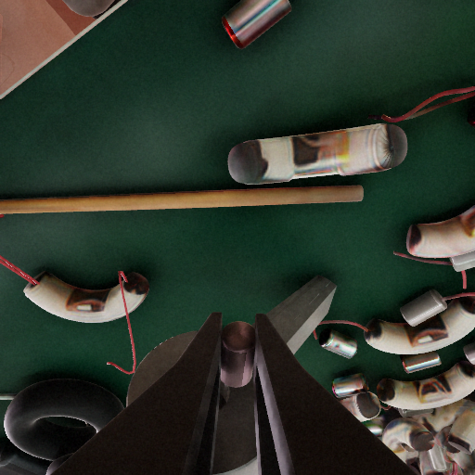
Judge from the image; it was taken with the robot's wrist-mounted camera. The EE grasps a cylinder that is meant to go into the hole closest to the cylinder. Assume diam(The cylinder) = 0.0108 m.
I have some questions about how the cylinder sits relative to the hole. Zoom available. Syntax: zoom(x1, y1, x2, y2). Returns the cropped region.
zoom(150, 315, 310, 475)
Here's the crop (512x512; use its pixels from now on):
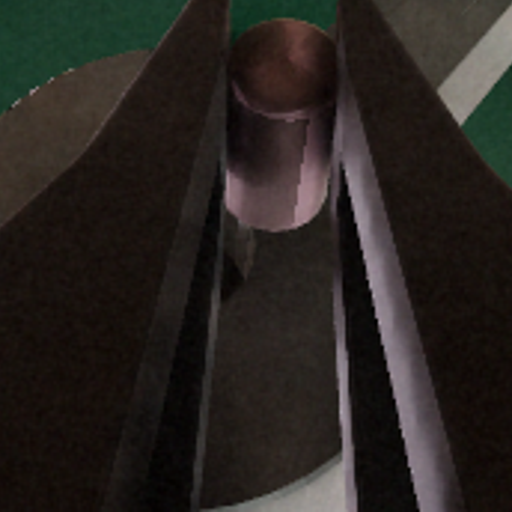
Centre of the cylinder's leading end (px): [271, 184]
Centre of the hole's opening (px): [181, 242]
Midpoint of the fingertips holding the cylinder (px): [282, 41]
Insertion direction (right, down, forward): [-0.09, 0.79, 0.60]
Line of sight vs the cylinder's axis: 35°
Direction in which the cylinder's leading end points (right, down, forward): [-0.08, 0.81, 0.58]
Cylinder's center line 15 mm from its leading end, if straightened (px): [285, 90]
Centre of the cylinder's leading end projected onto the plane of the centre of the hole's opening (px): [261, 254]
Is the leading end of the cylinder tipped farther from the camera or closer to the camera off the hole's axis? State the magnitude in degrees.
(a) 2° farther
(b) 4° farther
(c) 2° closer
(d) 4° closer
c
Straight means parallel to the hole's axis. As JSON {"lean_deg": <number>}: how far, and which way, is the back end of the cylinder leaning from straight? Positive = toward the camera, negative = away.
{"lean_deg": -2}
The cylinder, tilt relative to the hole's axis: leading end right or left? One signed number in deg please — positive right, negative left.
0
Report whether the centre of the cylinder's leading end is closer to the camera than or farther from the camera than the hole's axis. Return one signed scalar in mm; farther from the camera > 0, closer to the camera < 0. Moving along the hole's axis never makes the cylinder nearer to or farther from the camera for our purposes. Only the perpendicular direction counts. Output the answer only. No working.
-0.4
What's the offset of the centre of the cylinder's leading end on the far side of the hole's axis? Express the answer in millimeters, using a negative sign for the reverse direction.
-0.4
